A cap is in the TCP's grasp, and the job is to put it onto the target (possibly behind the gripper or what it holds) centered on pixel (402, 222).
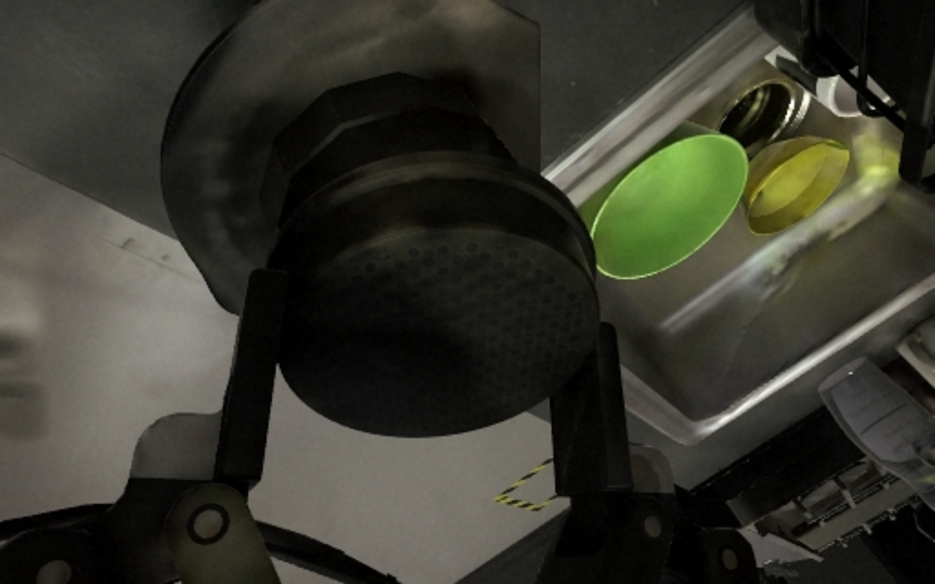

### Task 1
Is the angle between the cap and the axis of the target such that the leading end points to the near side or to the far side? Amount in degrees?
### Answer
5.8° to the far side
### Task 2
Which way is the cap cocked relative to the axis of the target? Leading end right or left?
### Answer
Right
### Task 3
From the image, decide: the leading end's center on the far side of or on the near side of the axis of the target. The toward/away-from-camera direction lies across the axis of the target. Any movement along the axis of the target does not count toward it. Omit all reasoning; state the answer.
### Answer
Far side
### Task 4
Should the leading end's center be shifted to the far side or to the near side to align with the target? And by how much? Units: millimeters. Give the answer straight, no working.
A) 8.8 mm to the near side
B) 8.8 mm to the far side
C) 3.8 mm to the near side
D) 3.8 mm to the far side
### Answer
C
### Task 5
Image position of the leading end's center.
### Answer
(433, 291)
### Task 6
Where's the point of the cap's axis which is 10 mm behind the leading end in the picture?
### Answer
(438, 323)
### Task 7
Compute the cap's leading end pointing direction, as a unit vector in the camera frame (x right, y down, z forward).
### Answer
[-0.16, -0.70, 0.70]
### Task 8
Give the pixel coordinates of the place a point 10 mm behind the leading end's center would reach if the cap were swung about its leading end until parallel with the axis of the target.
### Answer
(448, 322)
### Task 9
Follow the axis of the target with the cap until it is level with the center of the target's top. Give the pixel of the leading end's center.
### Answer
(405, 233)
